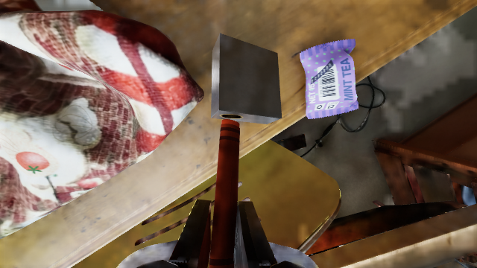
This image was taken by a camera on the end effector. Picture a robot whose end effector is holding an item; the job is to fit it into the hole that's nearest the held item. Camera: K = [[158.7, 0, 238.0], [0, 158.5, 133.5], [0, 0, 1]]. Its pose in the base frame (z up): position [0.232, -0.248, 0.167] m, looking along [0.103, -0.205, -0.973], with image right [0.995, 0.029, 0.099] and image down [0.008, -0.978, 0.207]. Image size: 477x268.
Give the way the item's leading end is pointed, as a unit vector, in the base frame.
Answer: [0.06, 0.83, -0.56]

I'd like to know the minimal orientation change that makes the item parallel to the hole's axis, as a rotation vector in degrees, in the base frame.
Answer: [11, 1, 3]

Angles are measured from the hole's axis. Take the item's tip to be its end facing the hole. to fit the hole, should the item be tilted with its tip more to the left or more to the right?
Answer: left

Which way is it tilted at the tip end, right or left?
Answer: right

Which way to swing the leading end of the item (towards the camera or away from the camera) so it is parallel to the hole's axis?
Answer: towards

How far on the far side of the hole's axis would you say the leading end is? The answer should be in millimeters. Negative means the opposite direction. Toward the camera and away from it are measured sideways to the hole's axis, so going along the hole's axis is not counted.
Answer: -3.1

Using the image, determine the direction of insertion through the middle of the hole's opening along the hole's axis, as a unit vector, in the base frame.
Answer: [0.00, 0.92, -0.39]

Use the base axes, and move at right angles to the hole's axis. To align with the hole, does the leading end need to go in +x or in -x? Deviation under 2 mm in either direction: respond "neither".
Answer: neither

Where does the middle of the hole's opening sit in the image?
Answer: [231, 116]

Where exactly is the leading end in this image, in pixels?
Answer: [230, 121]

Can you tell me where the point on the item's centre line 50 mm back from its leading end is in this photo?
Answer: [225, 217]

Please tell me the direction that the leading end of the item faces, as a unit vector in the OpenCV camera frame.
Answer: [0.03, -0.92, 0.38]

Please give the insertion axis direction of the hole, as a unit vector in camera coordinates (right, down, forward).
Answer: [-0.01, -0.98, 0.19]

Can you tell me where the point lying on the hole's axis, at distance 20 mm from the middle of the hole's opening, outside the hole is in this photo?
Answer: [231, 149]

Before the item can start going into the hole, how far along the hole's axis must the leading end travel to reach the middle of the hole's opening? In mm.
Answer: 4.2 mm

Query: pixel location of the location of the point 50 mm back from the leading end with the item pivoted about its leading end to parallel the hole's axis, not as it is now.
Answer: [231, 213]

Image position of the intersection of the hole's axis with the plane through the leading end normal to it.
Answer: [231, 123]

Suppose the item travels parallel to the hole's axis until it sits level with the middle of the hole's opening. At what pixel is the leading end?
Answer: [230, 115]
